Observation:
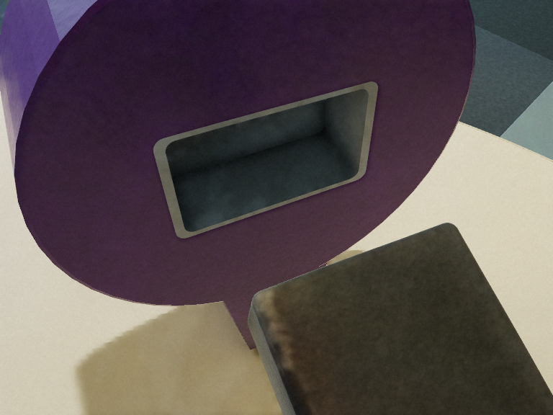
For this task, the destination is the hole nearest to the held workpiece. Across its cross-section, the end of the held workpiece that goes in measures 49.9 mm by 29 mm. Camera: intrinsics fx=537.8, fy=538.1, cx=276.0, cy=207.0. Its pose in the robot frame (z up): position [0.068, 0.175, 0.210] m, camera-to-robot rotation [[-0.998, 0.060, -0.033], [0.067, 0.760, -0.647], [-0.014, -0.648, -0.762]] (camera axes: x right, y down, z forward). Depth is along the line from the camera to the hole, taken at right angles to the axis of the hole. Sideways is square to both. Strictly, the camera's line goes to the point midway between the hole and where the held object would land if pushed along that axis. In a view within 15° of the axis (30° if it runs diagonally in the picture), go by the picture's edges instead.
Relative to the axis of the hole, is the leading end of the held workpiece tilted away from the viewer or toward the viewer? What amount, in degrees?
19° toward

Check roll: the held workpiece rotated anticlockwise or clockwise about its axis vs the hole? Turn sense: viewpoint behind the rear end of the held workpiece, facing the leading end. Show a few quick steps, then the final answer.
Across its leading end, its midline runs from [246, 306] to [430, 233]
Matched to the hole, that would run from [246, 305] to [429, 234]
So it's rolled about 2° anticlockwise
Answer: anticlockwise

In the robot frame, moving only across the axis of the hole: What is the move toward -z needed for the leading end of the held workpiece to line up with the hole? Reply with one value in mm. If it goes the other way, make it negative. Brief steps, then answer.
Move to the right ≈ -0.7 mm, along [-0.88, -0.31, 0.36]
Move away from the viewer ≈ -2.8 mm, along [-0.34, -0.12, -0.93]
z: -0.7 × 0.36 + -2.8 × -0.93 = 2.4 mm
Answer: -2.4

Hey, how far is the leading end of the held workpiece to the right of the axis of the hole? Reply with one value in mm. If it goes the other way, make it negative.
0.7

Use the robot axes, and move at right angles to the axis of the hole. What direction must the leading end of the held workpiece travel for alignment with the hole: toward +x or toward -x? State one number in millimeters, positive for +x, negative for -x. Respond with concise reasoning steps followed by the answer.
Move to the right ≈ -0.7 mm, along [-0.88, -0.31, 0.36]
Move away from the viewer ≈ -2.8 mm, along [-0.34, -0.12, -0.93]
x: -0.7 × -0.88 + -2.8 × -0.34 = 1.6 mm
Answer: 1.6

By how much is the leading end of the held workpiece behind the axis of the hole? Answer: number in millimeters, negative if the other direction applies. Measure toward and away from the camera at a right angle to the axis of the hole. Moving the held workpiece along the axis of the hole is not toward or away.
2.8

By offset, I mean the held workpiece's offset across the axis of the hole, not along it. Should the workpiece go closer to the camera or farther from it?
Closer

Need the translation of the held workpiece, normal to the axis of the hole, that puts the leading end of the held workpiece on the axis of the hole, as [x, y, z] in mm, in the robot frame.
[1.6, 0.6, 2.3]

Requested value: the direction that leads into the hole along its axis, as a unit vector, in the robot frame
[0.34, -0.94, 0.00]

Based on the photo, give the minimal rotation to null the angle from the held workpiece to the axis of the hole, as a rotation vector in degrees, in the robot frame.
[19, 7, 0]

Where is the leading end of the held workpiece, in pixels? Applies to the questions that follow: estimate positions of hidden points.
[342, 268]

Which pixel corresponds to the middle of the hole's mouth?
[274, 162]

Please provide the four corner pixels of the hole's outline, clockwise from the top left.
[163, 144], [371, 83], [357, 176], [184, 234]

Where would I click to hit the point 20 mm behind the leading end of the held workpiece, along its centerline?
[380, 349]

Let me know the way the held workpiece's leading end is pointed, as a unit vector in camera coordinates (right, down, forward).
[-0.39, -0.87, 0.30]

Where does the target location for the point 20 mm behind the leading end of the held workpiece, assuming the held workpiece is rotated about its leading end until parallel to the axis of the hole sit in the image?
[386, 339]

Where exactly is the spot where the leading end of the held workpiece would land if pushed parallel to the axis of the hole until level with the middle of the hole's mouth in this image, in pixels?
[279, 166]
